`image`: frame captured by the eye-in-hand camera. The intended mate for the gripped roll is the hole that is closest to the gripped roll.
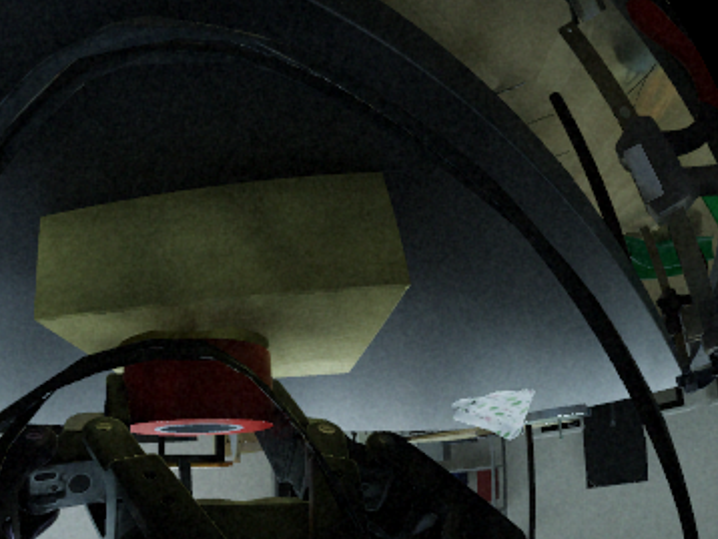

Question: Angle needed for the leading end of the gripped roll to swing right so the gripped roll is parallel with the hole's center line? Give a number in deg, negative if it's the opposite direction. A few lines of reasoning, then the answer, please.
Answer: Leading end at x=196, y=359
20 mm back along its center line: x=198, y=416
If it were straight, that would be at x=198, y=416
The difference has a component of 0.3 px left
At about 2.92 px/mm, that's 0.3 / 2.92 = 0.1 mm
Its back end leans asin(0.1 / 20) = 0° that way
Answer: 0
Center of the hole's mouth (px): x=193, y=349
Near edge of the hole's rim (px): x=191, y=325
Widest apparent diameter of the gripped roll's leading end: 147 px
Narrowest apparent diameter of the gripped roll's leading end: 38 px
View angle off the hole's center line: 75°
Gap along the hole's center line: 2.7 mm
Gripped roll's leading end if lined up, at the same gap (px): x=193, y=357
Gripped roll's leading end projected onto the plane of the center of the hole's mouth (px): x=196, y=351
